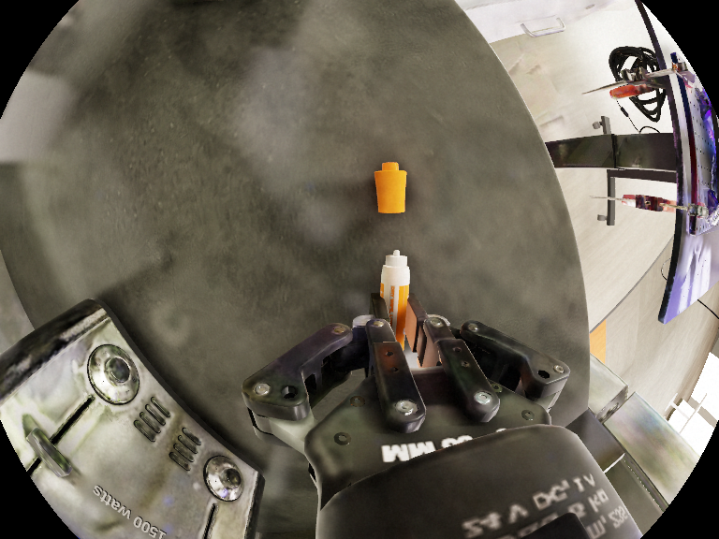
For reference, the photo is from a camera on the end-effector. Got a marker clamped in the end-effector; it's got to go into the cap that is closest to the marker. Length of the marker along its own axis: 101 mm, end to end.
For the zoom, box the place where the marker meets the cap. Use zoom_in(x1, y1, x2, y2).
zoom_in(340, 180, 480, 320)
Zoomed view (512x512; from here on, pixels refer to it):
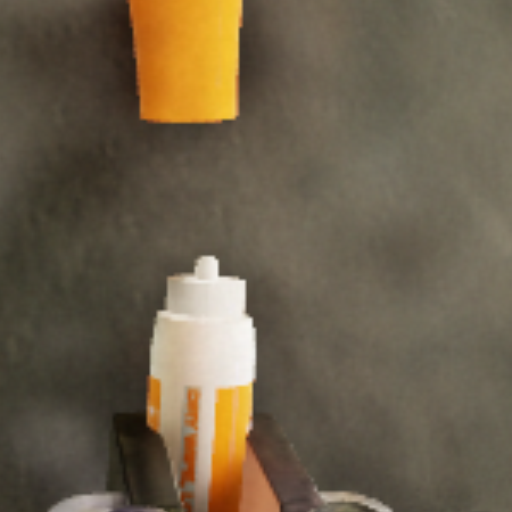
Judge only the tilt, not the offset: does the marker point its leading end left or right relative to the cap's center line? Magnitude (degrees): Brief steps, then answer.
Leading end at (207, 255)
30 mm back along its center line: (197, 434)
If it were straight, that would be at (207, 426)
The difference has a component of 9.7 px left
At about 5.88 px/mm, that's 9.7 / 5.88 = 1.6 mm
Its rear end leans asin(1.6 / 30) = 3° that way, so its leading end points right
=> right, 3°
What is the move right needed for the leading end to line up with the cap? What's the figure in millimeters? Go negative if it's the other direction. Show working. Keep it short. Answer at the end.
Leading end at (207, 255), cap at (188, 117)
Gap along the axis ≈ 22.3 mm
Pushed straight in, it lands at (206, 118)
Its miss has a component of 18.1 px right
Scale that way ≈ 6.26 px/mm
Offset = 18.1 / 6.26 = 2.9 mm
=> -2.9
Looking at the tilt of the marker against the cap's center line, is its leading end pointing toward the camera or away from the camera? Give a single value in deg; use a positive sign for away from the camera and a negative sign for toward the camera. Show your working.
Leading end at (207, 255)
30 mm back along its center line: (197, 434)
If it were straight, that would be at (207, 426)
The difference has a component of 11.1 px toward the camera
At about 2.35 px/mm, that's 11.1 / 2.35 = 4.7 mm
Its rear end leans asin(4.7 / 30) = 9° that way, so its leading end points away from the camera
=> 9
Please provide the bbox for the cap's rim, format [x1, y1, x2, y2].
[145, 113, 231, 121]
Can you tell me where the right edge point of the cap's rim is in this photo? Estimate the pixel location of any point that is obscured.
(231, 116)
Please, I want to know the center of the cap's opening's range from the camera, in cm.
15.9 cm
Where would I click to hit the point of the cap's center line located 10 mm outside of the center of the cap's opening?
(189, 178)
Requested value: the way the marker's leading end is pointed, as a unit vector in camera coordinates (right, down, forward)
[0.04, -0.99, -0.15]
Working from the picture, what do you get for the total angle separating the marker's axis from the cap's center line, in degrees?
10°
